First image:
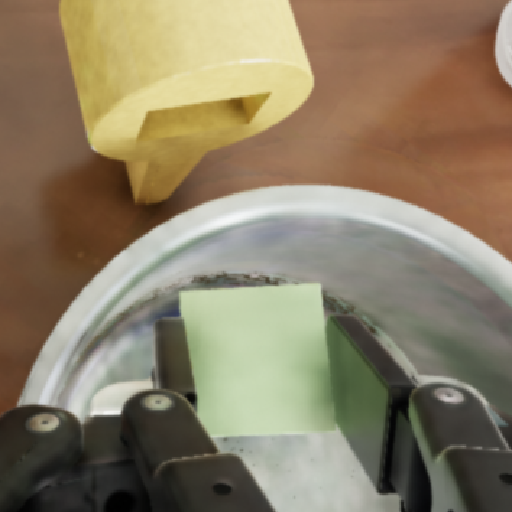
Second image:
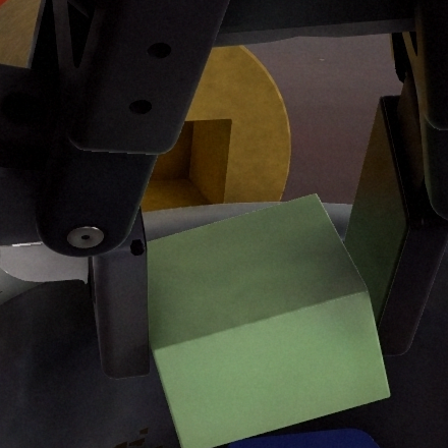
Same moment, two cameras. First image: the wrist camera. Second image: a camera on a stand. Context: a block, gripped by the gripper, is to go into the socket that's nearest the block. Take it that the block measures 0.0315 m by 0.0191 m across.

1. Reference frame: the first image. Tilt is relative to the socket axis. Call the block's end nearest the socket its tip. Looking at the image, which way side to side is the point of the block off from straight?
Right
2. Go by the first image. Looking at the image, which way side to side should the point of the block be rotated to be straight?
Left
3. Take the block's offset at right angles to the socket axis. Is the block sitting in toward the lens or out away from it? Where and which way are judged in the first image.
in
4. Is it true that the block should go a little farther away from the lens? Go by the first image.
Yes
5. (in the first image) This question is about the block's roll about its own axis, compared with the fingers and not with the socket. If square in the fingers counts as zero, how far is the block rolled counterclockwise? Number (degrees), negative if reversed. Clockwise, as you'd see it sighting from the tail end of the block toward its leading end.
11.7
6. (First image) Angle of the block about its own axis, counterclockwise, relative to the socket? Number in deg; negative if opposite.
19.1
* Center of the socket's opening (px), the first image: x=201, y=118
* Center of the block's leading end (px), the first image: x=249, y=292
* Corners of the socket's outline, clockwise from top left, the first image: x=147, y=111, x=272, y=91, x=248, y=124, x=134, y=142
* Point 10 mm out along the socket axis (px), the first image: x=211, y=153
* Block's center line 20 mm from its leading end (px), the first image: x=256, y=379
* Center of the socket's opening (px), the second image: x=146, y=173
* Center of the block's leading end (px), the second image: x=233, y=270
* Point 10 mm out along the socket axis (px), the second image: x=163, y=194
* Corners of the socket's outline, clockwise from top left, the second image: x=65, y=127, x=232, y=118, x=222, y=216, x=60, y=228
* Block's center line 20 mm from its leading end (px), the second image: x=257, y=333
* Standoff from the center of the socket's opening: 46.6 mm
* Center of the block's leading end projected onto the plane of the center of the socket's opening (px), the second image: x=142, y=161
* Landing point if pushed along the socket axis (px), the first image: x=200, y=114
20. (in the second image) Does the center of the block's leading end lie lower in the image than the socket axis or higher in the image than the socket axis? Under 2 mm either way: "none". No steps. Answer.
Higher
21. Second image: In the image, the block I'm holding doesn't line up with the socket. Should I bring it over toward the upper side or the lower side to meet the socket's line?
lower
